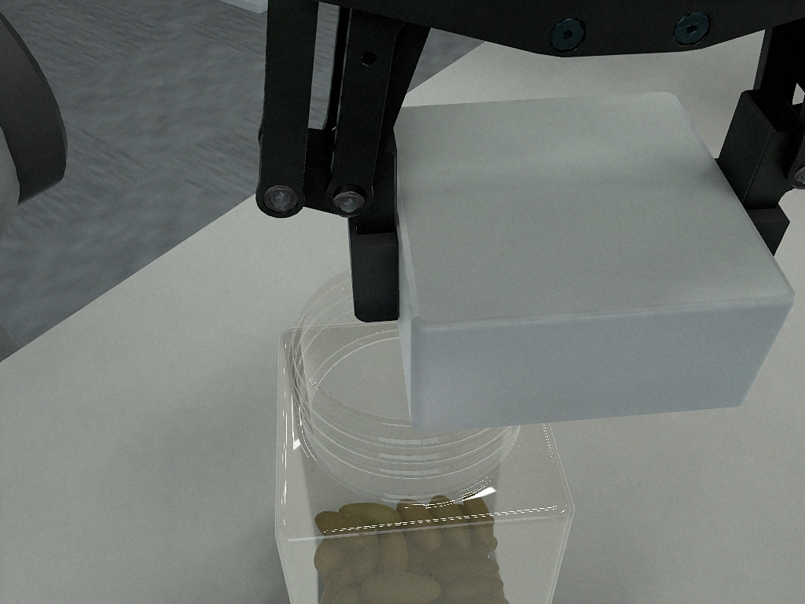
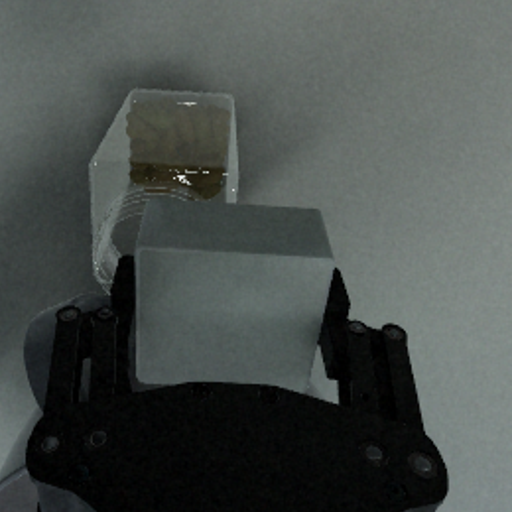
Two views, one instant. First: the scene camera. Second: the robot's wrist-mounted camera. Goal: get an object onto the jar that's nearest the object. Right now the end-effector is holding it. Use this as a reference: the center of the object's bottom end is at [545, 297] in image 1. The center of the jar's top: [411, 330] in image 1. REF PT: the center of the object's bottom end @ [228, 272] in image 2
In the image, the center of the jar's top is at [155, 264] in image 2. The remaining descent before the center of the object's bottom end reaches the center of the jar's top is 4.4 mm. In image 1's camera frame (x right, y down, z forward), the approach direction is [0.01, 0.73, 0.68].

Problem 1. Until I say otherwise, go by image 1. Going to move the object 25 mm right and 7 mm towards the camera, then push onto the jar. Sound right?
No. That move goes the wrong way. Tilt the object's rear end 4 degrees away from the camera, pivoting on its leading end. Move the object 25 mm left and 7 mm towards the camera. Then push it straight on.
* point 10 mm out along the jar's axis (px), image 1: [411, 292]
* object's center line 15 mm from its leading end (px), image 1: [555, 238]
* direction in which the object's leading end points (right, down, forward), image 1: [0.00, 0.69, 0.72]
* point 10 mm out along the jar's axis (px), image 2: [152, 281]
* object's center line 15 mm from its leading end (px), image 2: [228, 302]
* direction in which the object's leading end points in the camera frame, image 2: [0.03, -0.49, 0.87]
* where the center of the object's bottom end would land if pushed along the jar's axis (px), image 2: [227, 264]
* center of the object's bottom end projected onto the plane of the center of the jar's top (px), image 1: [542, 314]
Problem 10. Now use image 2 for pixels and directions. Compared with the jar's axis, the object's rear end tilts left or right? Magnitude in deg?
0 degrees
